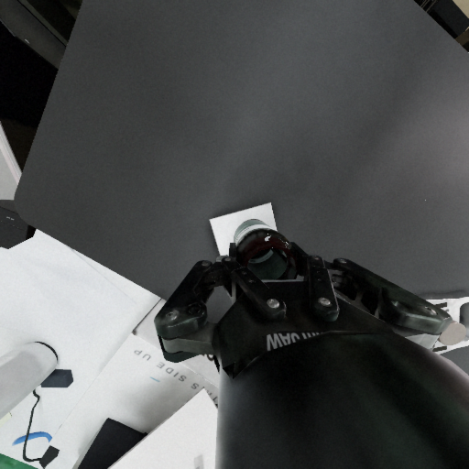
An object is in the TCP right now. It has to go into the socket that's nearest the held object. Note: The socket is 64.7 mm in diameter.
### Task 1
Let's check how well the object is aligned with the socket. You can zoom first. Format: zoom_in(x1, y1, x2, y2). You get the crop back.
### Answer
zoom_in(210, 200, 310, 300)
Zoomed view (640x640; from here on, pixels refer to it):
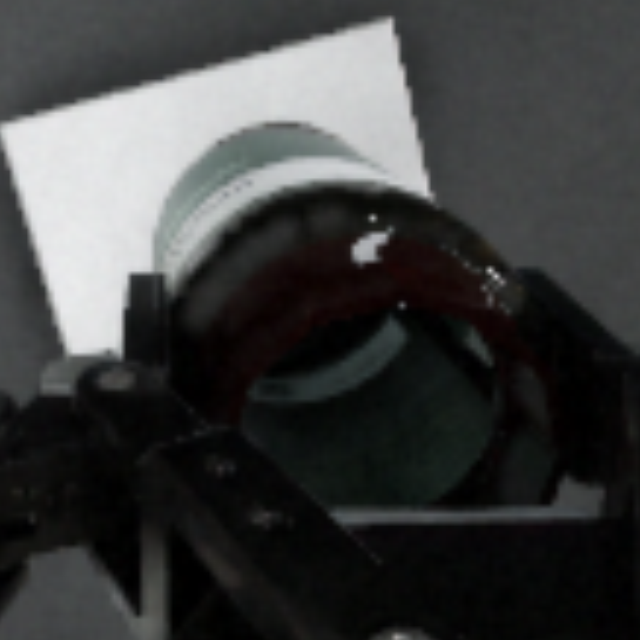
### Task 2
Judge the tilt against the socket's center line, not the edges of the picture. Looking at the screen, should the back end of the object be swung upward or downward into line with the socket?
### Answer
upward
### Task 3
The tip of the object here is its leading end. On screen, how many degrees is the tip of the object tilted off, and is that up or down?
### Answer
3°, up
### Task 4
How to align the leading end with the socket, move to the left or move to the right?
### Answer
Right
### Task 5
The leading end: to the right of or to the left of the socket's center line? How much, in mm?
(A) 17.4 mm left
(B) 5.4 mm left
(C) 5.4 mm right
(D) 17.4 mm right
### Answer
B
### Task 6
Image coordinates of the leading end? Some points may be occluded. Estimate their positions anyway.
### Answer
(275, 247)
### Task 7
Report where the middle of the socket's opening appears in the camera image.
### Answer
(279, 230)
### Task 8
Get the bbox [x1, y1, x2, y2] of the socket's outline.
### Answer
[169, 121, 389, 334]
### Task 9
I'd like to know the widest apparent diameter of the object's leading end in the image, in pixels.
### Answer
235 px
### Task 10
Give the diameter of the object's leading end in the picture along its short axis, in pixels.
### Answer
221 px
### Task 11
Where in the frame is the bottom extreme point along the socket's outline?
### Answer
(276, 335)
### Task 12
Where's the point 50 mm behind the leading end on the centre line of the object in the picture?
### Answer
(309, 309)
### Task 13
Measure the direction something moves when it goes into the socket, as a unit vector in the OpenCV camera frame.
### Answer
[0.00, -0.17, 0.98]
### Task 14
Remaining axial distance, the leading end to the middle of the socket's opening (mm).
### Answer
Can't tell exactly from nearly end-on: about 14 to 42 mm. A look from the side would settle it.
